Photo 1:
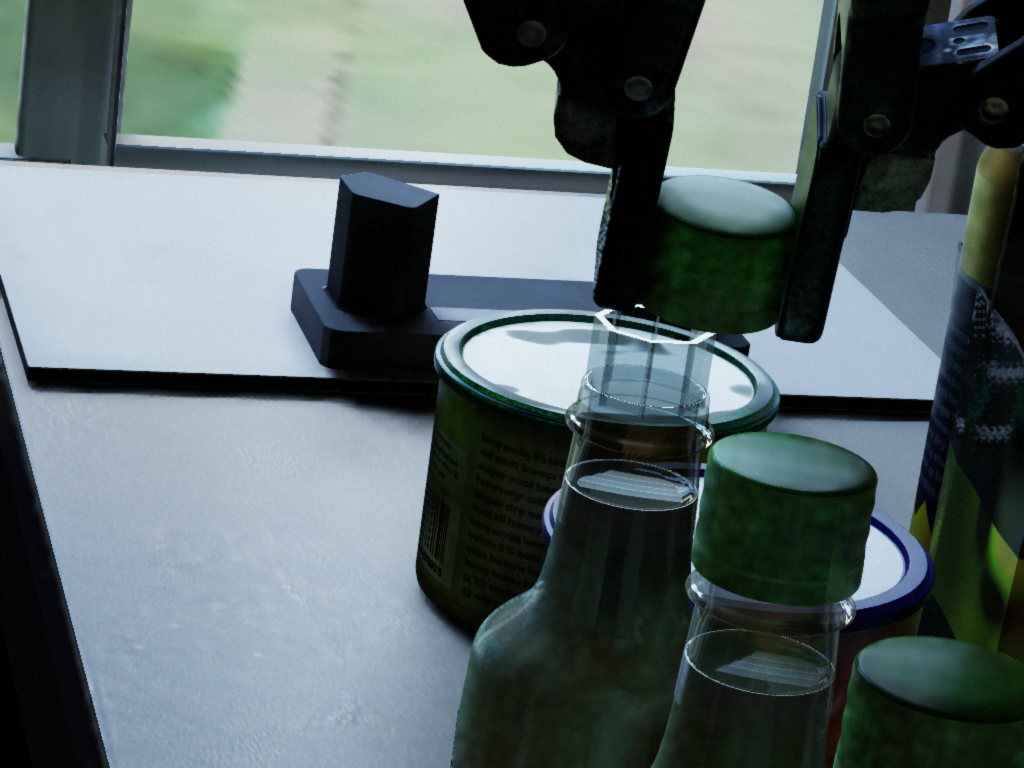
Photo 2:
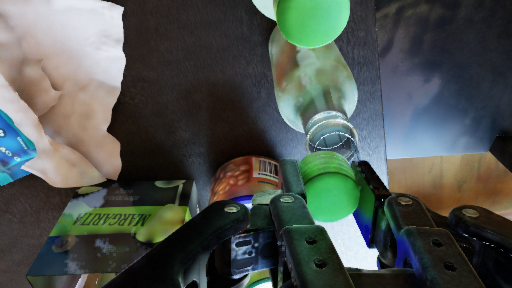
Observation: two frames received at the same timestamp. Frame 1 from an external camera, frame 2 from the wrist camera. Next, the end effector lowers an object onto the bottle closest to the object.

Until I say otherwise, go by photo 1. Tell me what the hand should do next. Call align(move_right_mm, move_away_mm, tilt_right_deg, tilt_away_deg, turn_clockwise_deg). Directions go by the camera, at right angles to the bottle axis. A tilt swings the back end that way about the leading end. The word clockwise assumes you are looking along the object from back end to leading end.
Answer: align(-8.0, -3.2, -2, 7, 0)
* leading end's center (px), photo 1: (707, 300)
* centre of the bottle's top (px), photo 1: (655, 323)
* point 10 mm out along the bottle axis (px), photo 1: (664, 267)
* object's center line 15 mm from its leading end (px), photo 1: (722, 219)
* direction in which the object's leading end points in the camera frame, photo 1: [-0.15, 0.88, 0.45]
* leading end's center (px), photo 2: (322, 175)
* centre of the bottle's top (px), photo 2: (339, 164)
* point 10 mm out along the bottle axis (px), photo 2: (344, 179)
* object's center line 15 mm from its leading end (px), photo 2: (328, 195)
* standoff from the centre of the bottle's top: 4.5 mm
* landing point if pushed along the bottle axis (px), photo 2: (320, 169)
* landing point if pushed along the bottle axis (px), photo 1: (703, 325)
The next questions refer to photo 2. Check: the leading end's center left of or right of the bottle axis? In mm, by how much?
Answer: left, 8.6 mm
